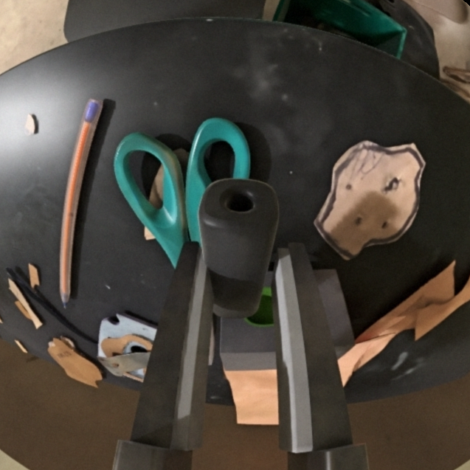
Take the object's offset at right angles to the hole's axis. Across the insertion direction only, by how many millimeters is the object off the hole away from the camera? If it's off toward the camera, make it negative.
-7 mm

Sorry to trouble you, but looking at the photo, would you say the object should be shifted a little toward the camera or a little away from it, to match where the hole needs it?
away

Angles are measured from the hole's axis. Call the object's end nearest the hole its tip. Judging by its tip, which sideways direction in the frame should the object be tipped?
Right

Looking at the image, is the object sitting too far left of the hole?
Yes

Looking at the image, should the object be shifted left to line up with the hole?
No

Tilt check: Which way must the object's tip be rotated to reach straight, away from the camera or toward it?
The tip must be rotated 5° toward the camera.
